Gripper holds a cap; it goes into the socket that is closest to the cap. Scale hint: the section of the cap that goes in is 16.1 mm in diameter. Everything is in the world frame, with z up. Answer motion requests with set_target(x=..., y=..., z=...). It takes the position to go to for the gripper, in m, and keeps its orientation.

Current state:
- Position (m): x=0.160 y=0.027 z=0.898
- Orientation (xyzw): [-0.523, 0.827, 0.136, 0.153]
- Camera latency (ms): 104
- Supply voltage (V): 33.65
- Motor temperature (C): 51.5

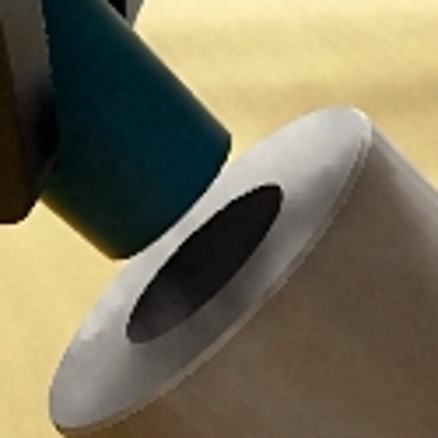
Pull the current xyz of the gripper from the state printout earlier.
x=0.160 y=0.027 z=0.898
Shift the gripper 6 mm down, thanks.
set_target(x=0.160, y=0.027, z=0.892)
